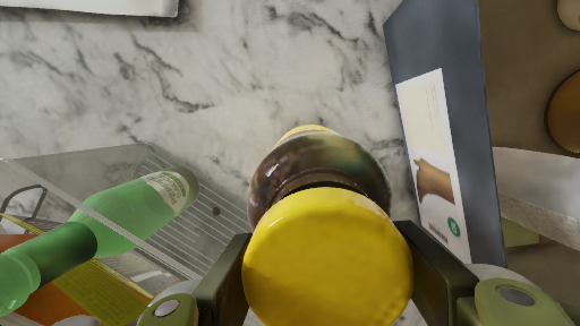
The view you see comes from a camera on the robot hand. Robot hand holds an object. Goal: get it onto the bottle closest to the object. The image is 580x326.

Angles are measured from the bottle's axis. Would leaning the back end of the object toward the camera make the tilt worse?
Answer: No
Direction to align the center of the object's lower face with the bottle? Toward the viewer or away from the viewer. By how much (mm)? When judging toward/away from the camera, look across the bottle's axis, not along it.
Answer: toward, 3.1 mm
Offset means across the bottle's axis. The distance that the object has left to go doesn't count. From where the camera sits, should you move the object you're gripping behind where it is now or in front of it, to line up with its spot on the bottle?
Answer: In front
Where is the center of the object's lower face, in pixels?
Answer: (323, 255)
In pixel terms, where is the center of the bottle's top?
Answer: (322, 239)
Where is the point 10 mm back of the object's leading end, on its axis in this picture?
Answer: (325, 275)
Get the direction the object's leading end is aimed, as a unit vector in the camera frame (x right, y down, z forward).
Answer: [0.05, -0.26, 0.96]
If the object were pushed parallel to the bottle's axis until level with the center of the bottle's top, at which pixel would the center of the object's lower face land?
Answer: (321, 246)
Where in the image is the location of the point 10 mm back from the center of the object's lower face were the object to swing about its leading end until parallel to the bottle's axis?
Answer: (325, 273)
